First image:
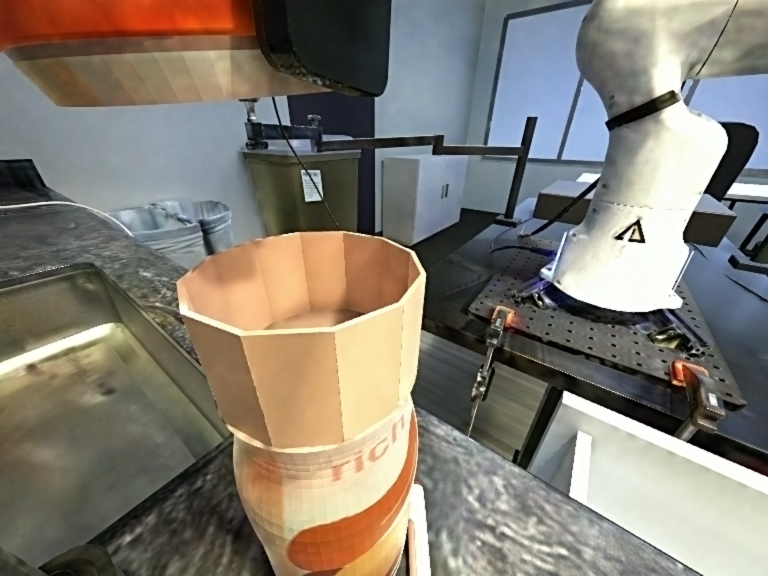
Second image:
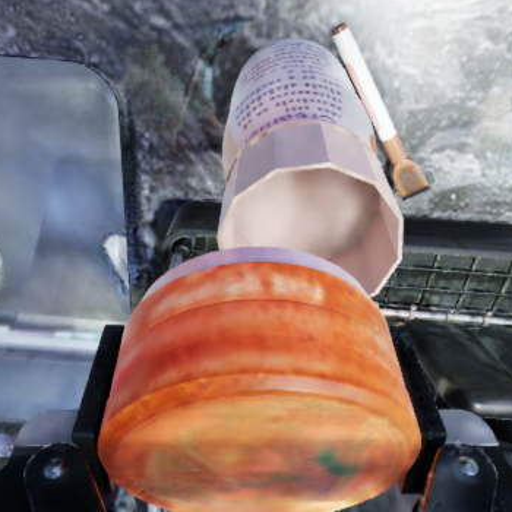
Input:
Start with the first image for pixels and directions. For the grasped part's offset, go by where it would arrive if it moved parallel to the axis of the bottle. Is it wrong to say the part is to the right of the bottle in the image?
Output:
Yes
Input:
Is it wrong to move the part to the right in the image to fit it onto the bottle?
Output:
No
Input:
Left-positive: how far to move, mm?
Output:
-11.2 mm
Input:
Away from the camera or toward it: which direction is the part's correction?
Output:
Toward the camera.
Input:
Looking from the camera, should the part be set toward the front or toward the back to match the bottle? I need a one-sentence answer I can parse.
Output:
It should be set toward the front.
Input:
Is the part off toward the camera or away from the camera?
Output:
away from the camera
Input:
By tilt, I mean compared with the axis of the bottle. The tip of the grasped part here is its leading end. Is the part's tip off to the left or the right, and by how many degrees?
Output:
The right, 6°
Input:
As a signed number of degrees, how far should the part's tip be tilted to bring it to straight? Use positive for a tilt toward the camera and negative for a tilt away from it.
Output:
+8°
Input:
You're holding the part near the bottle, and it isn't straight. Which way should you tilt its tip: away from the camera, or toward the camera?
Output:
toward
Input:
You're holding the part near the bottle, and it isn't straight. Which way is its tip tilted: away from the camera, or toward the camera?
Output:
away
